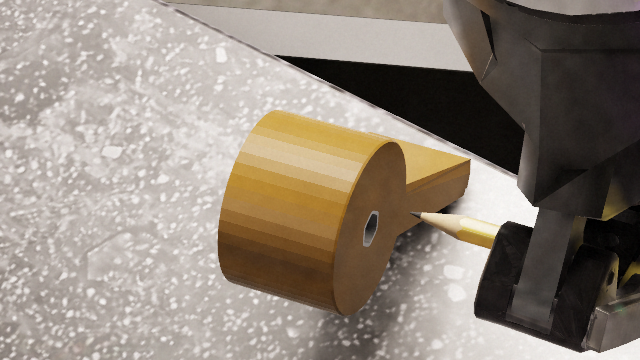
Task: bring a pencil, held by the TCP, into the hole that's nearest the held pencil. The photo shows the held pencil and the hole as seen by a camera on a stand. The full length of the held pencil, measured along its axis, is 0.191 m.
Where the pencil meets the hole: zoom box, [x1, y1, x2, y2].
[310, 90, 510, 290]
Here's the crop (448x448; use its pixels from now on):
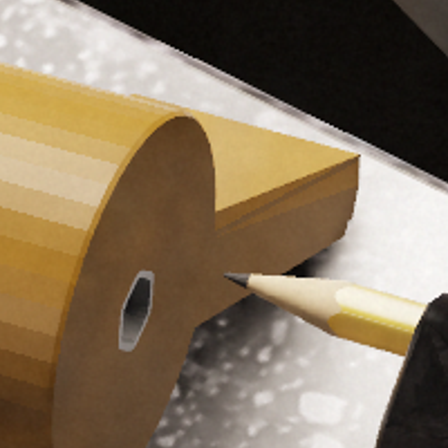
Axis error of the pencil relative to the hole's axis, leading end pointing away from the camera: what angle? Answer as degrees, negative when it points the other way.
+1
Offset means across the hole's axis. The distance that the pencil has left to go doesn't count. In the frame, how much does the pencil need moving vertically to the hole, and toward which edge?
7.1 mm, toward the bottom edge
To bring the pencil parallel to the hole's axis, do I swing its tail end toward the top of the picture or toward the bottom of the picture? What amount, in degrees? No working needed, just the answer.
up, 1 deg
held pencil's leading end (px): x=224, y=274
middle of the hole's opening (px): x=136, y=310
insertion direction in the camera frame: [-0.91, -0.25, 0.34]
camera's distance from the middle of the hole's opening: 64.2 cm
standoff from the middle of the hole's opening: 9.6 mm
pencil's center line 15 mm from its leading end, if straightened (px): x=338, y=306
